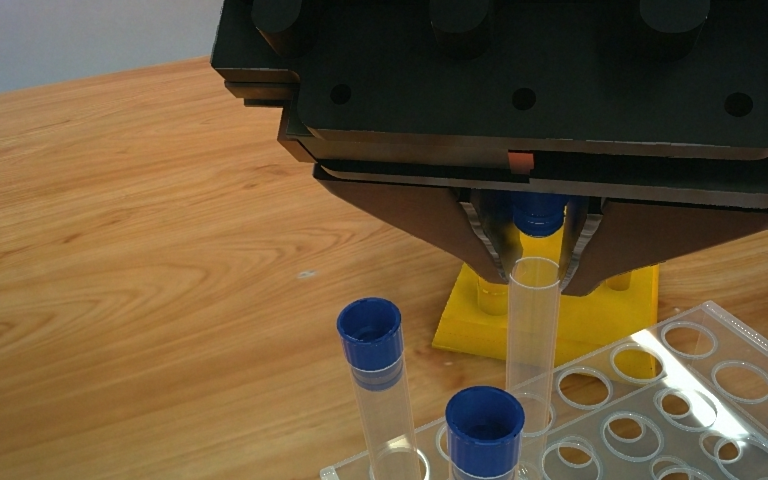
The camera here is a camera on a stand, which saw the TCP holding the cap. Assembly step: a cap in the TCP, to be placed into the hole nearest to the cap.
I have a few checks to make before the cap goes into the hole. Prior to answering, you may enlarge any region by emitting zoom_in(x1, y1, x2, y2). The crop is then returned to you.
zoom_in(440, 150, 600, 310)
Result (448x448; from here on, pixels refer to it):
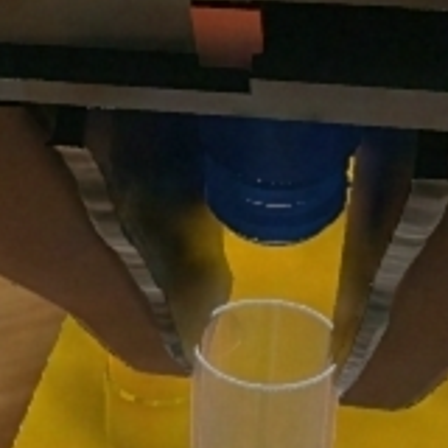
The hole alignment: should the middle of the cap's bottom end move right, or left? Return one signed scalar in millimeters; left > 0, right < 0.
0.1
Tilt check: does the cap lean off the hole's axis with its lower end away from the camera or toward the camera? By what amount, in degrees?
12° away
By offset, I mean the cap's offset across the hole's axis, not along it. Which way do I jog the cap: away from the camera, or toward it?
toward
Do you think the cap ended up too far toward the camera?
No
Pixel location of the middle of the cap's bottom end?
(275, 204)
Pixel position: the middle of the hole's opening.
(267, 343)
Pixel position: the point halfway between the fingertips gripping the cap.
(280, 224)
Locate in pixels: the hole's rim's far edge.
(269, 301)
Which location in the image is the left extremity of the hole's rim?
(196, 338)
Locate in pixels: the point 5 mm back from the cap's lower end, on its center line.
(277, 159)
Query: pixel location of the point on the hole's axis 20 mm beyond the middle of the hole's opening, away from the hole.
(277, 134)
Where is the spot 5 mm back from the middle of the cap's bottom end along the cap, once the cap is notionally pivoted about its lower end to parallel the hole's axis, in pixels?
(278, 151)
